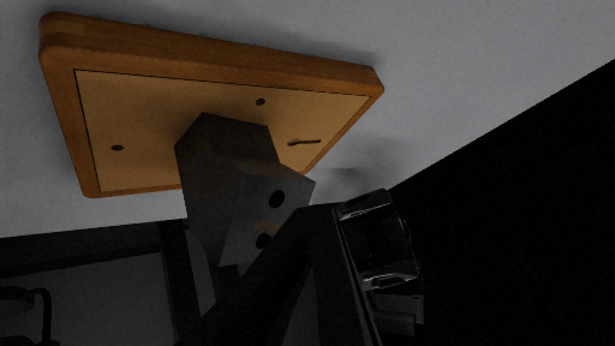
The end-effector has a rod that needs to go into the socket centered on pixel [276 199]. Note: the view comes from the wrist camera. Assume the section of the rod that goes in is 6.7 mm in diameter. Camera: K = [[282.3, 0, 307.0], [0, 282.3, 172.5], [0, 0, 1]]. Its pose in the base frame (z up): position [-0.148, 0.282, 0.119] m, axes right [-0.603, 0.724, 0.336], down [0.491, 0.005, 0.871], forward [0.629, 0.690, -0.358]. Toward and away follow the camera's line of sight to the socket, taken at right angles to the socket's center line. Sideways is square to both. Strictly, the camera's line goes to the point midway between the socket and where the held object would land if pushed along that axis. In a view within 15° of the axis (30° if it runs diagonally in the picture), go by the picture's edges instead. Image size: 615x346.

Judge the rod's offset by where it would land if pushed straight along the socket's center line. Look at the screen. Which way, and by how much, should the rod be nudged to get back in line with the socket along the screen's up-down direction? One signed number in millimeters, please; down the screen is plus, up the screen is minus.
-13 mm

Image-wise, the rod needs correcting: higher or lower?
Higher

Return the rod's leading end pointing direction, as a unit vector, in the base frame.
[0.76, -0.14, -0.63]

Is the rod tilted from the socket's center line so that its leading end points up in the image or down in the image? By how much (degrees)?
down, 12°

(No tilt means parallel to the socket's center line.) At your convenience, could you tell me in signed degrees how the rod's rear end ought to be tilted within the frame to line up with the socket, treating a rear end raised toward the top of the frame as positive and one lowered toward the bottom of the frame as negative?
-12°

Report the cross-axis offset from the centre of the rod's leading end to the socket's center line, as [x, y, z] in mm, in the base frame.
[-5.8, 12.0, -5.0]

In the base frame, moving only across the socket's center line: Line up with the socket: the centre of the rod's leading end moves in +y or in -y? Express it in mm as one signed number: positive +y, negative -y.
12

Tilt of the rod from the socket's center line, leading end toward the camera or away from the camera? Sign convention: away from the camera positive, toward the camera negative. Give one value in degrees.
-2

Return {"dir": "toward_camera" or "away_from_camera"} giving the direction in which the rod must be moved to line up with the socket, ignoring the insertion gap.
{"dir": "away_from_camera"}
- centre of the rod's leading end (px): [259, 223]
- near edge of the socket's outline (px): [271, 194]
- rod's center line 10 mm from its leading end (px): [275, 230]
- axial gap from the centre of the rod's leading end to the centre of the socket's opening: 6 mm
